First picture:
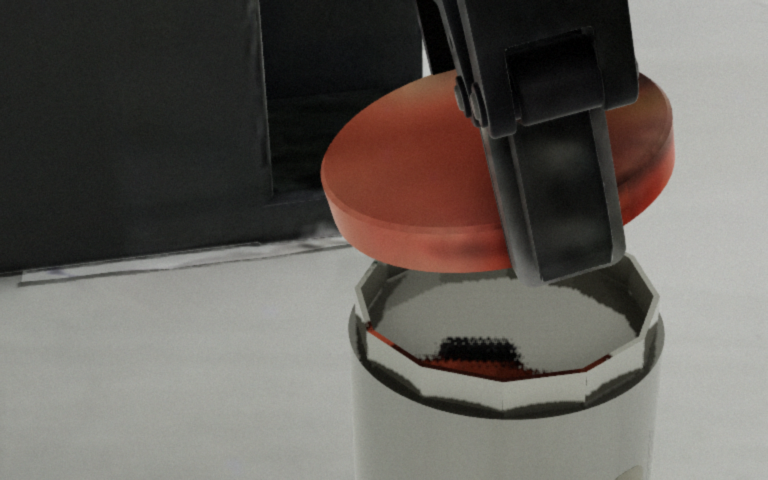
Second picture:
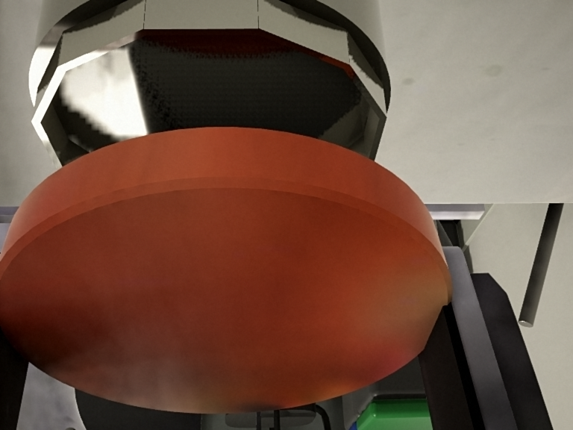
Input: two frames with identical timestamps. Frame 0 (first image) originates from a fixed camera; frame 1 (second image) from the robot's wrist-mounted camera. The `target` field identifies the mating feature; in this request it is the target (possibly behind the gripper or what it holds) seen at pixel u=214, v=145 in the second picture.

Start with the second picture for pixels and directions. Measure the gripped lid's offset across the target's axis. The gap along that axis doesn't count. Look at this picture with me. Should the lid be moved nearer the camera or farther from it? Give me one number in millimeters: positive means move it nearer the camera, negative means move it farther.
-1.2 mm

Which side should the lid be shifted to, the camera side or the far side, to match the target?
The far side, 1.2 mm.

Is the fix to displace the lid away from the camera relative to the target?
Yes

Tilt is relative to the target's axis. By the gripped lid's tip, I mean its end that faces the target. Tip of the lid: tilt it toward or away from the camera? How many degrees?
Toward, 11.1°

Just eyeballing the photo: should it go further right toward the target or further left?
It should go further left.

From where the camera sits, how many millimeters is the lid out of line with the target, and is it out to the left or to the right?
2.8 mm, to the right
